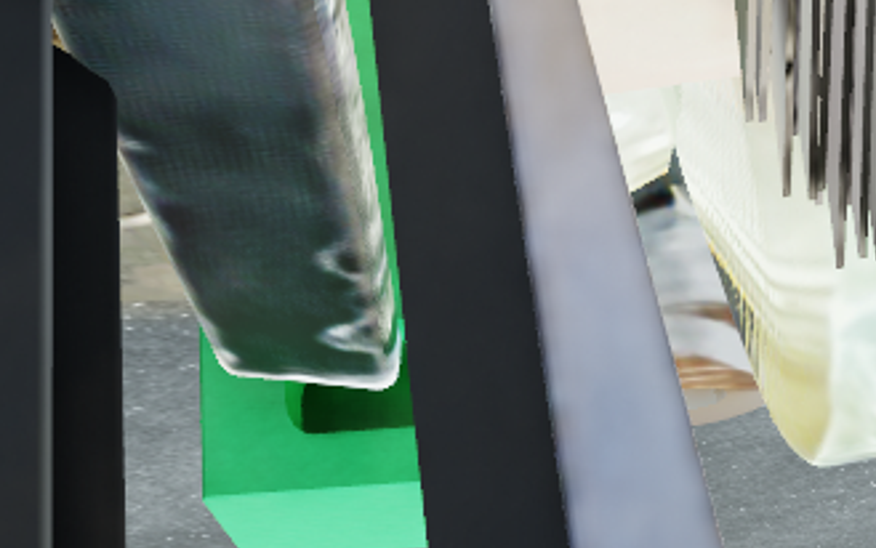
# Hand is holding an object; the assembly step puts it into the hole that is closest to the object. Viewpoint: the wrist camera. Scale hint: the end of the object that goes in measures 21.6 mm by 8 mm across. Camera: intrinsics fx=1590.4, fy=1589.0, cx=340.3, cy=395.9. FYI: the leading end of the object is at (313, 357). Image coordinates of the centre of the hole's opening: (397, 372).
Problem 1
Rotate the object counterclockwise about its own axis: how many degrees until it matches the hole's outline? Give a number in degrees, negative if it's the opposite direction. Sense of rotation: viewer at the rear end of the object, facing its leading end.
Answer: 10
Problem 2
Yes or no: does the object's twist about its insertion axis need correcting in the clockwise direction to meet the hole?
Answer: No
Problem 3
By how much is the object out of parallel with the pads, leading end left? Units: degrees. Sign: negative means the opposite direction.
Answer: 1
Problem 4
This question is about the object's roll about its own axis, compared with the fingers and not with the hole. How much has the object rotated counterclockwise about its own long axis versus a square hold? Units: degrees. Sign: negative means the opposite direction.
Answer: -13
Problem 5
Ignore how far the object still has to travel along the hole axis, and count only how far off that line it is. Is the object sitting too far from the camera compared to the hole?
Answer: Yes
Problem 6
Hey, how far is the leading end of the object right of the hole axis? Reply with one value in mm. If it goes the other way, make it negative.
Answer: -9.2
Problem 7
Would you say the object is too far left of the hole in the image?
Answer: Yes
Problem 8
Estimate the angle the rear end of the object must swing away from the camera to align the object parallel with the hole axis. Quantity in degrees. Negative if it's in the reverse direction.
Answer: -1
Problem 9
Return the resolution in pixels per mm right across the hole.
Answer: 8.3
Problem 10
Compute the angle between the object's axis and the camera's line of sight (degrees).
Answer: 21°
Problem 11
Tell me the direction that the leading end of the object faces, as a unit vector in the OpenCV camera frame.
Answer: [0.10, 0.32, 0.94]
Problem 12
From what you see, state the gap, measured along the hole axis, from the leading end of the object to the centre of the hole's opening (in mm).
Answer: 2.4 mm
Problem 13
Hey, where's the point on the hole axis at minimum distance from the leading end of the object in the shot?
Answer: (395, 366)
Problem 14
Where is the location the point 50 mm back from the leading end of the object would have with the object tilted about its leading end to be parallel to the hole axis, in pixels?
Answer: (249, 176)
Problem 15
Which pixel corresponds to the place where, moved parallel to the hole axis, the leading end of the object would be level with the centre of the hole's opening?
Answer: (315, 363)
